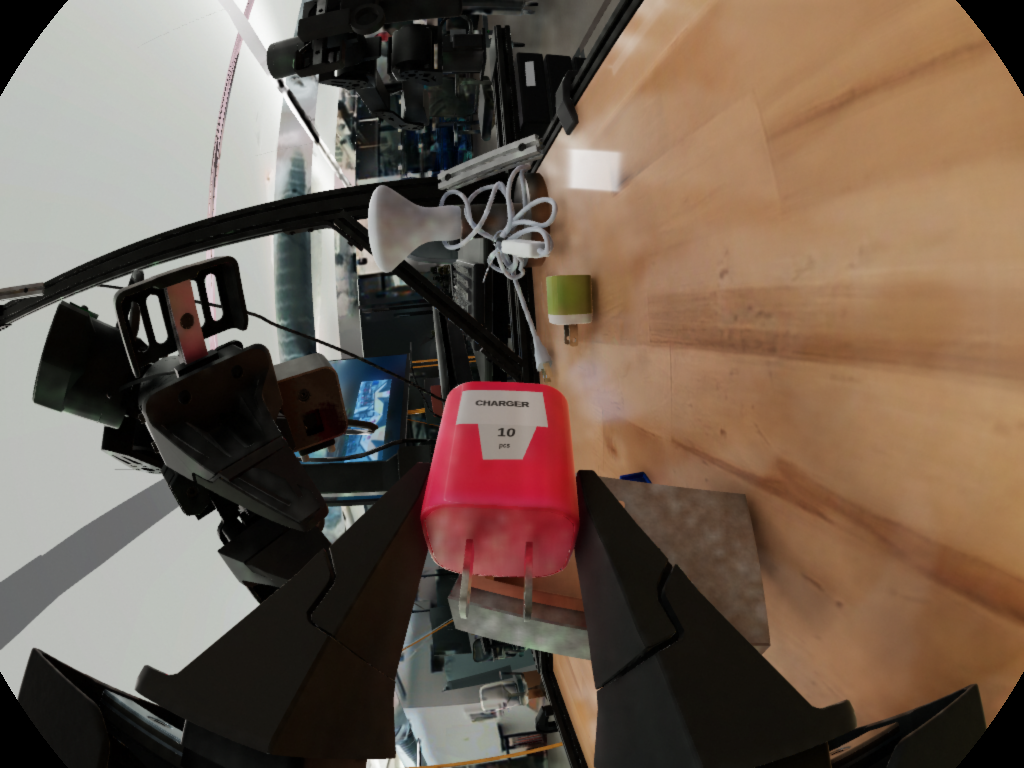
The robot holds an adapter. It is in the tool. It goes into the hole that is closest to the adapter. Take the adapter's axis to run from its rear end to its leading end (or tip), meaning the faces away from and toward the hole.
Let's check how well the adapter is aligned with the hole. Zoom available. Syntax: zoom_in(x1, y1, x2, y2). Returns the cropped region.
zoom_in(350, 310, 700, 660)
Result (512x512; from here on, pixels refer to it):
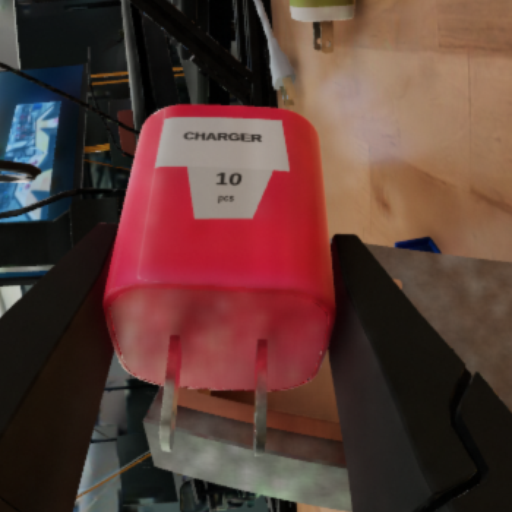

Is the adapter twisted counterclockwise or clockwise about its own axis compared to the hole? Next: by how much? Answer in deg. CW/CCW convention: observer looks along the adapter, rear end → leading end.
15° counterclockwise

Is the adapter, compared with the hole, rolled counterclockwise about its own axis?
Yes

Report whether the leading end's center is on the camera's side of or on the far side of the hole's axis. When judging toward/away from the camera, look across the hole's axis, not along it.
Camera's side

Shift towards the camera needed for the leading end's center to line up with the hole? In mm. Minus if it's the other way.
-5.0

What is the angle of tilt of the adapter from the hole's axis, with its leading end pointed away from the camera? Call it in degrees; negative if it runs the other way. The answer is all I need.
10

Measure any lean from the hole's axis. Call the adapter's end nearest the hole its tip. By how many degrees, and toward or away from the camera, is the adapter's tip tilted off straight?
10 degrees, away from the camera.

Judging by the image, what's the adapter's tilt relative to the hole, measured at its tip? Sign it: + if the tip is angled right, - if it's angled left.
-2°

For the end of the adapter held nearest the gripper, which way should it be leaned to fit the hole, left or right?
left

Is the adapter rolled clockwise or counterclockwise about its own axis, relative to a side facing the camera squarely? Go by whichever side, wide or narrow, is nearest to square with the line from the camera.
Clockwise

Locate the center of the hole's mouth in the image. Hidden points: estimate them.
(300,338)

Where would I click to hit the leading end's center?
(224,302)

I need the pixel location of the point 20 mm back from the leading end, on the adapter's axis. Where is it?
(224,237)

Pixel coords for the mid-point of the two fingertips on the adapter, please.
(226,244)

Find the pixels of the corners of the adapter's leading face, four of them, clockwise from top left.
(170,224), (287,228), (291,393), (148,387)

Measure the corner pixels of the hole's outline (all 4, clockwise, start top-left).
(248,266), (386,289), (364,426), (195,392)

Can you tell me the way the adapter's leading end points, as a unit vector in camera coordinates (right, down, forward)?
[-0.01, 0.78, 0.62]

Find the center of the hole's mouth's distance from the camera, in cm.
13.1 cm

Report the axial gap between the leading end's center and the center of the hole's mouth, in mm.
16.7

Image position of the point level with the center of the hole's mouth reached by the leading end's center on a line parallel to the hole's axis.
(226,355)

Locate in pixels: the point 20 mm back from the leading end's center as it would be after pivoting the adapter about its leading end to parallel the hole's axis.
(221,221)
